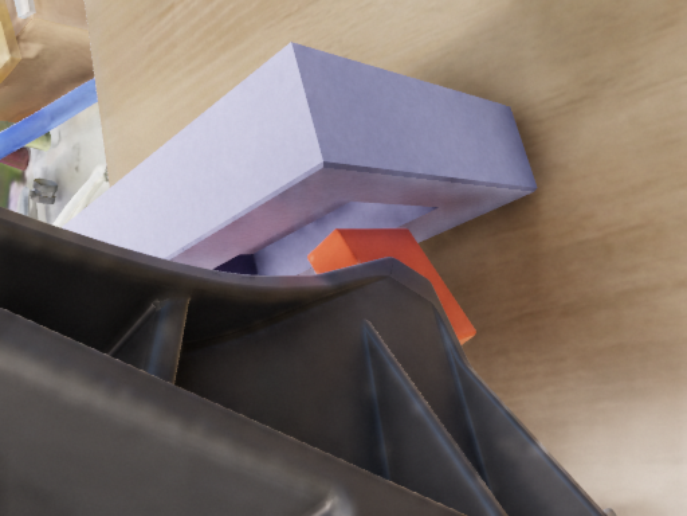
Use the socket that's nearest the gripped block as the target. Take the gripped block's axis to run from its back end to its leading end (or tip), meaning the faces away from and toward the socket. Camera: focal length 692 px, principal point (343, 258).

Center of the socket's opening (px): (292, 255)
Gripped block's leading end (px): (288, 304)
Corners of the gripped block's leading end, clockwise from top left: (173, 380), (335, 226), (407, 225), (254, 360)
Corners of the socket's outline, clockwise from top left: (158, 298), (338, 200), (439, 207), (261, 291)
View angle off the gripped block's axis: 73.0°
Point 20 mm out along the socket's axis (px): (312, 337)
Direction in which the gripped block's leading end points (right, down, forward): [-0.51, -0.81, 0.31]
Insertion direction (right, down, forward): [-0.25, -0.95, 0.21]
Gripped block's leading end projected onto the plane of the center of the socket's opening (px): (277, 259)

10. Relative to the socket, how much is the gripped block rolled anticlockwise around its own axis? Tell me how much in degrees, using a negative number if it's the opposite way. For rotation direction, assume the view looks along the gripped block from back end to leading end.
-6.2

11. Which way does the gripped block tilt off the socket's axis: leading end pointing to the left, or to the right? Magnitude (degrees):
15.8° left

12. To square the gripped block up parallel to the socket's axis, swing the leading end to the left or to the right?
Right

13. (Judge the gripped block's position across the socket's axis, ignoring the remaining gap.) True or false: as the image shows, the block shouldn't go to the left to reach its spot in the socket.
True

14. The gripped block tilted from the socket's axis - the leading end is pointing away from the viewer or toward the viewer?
Away

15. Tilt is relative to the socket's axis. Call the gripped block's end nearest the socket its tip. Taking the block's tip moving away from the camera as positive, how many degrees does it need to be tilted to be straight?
-8.2°
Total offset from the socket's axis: 3.6 mm
